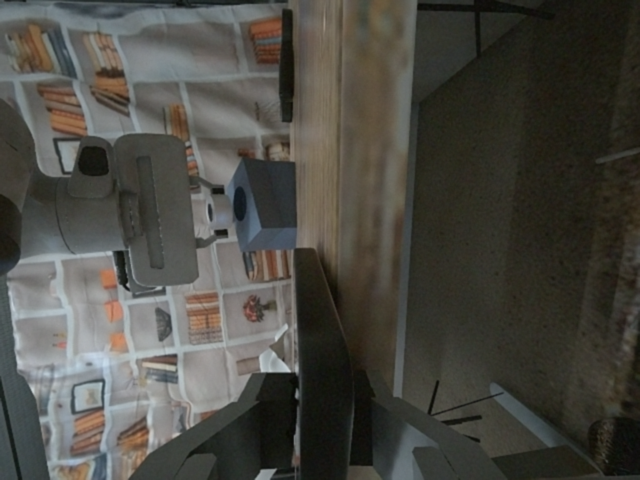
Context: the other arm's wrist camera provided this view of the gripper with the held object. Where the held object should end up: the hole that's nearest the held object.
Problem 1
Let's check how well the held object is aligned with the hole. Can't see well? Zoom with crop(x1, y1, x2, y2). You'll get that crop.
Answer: crop(160, 160, 260, 260)
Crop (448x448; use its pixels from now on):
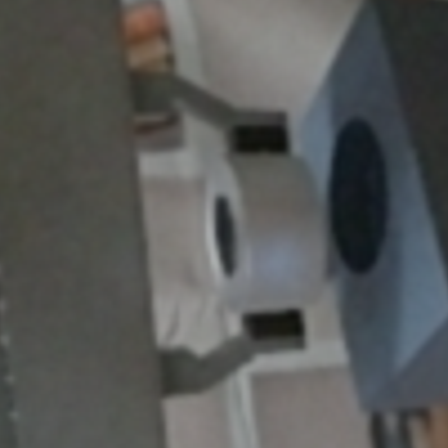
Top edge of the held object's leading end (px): (295,154)
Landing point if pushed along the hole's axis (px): (343,232)
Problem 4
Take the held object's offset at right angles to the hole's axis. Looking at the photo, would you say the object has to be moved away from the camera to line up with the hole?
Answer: No
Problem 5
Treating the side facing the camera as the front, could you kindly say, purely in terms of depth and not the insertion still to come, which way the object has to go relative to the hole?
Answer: Toward the front
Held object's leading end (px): (301,231)
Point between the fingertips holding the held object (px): (297,232)
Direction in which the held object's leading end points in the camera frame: [0.79, -0.11, 0.61]
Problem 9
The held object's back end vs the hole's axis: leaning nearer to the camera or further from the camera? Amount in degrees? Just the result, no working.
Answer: 2 degrees further
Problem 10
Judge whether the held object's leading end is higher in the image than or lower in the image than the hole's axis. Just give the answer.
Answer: Lower
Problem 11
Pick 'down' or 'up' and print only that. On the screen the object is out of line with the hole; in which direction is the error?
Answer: down
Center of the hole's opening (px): (356,197)
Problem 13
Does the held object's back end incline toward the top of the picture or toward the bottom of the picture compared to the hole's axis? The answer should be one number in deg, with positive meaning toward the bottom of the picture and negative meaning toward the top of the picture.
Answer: 3
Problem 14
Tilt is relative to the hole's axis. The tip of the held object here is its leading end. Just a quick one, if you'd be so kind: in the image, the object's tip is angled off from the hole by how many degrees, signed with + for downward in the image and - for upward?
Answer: -3°
